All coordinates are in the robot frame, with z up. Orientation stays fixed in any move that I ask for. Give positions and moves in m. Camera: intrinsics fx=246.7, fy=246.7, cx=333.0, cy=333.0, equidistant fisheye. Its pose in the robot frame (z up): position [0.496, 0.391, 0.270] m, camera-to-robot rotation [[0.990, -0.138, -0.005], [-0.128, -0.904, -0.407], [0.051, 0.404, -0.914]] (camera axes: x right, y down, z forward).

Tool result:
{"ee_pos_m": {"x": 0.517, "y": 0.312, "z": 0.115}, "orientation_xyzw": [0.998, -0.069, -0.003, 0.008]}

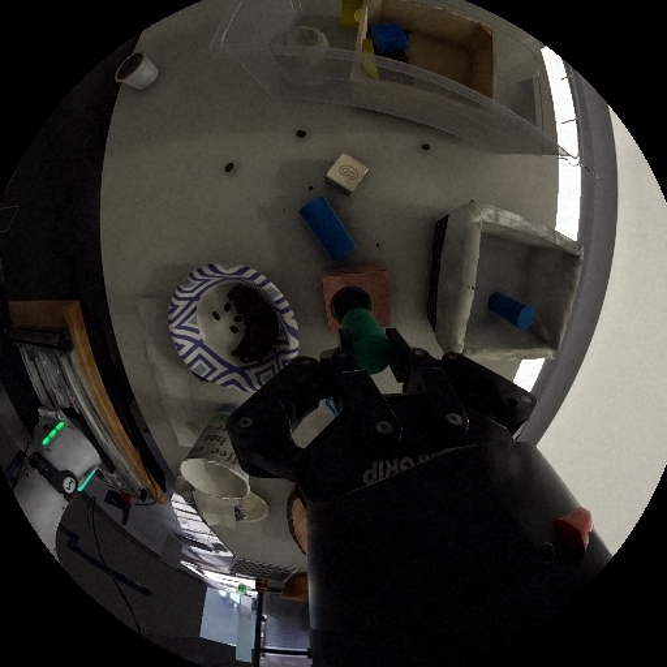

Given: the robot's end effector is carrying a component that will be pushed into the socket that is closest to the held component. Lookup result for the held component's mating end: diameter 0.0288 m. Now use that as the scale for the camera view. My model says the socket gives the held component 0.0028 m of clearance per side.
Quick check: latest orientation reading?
[0.998, -0.069, -0.003, 0.008]
